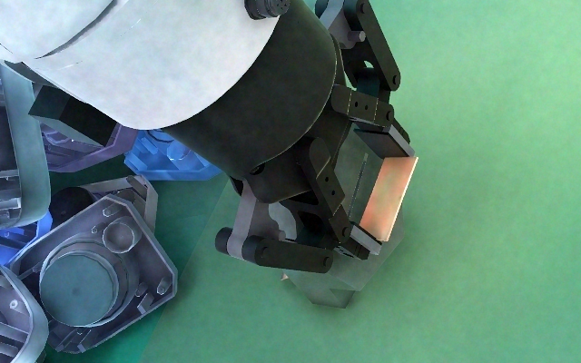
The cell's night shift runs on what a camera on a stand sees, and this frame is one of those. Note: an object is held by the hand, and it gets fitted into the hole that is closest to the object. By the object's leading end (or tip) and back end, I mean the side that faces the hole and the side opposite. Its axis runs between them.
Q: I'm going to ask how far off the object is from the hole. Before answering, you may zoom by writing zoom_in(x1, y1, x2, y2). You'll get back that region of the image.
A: zoom_in(290, 120, 460, 290)
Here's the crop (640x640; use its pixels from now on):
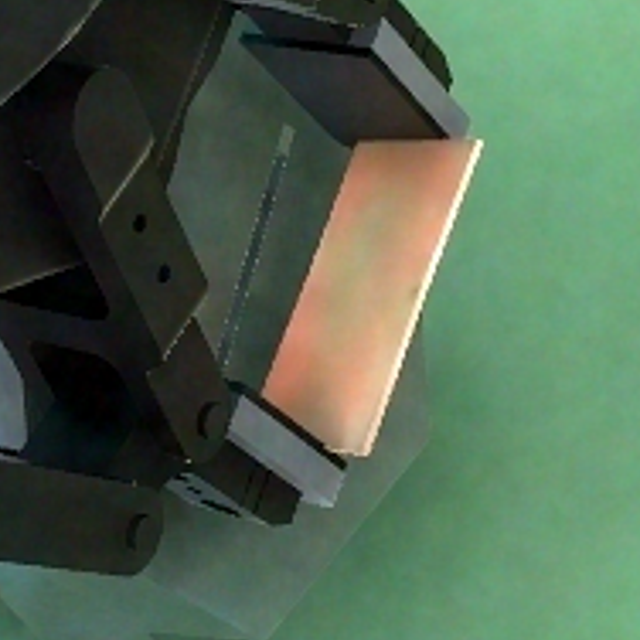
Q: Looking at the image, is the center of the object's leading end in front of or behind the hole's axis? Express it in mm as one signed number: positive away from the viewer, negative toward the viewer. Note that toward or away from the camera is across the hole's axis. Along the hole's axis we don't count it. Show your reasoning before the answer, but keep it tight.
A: Leading end at [304, 285], hole at [238, 300]
Gap along the axis ≈ 10.1 mm
Pushed straight in, it lands at [254, 288]
Its miss has a component of 16.4 px away from the viewer
Scale that way ≈ 4.27 px/mm
Offset = 16.4 / 4.27 = 3.8 mm
Final answer: 3.8
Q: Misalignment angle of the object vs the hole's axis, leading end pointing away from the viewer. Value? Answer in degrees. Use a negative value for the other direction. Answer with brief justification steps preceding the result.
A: If it were straight, the object would be seen about 50° from end-on
It's seen about 43° from end-on
Its back end leans 50 - 43 = 7° toward the viewer, so its leading end points away from the viewer
Final answer: 7
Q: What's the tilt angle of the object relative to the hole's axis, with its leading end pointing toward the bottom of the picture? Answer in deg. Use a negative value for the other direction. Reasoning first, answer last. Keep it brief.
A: Leading end at [304, 285]
20 mm back along its center line: [397, 288]
If it were straight, that would be at [407, 280]
The difference has a component of 7.1 px toward the bottom of the picture
At about 6.78 px/mm, that's 7.1 / 6.78 = 1.0 mm
Its back end leans asin(1.0 / 20) = 3° that way, so its leading end points toward the top of the picture
Final answer: -3
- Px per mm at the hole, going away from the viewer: 4.3
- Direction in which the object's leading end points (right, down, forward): [-0.58, 0.00, 0.82]
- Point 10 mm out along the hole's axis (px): [287, 298]
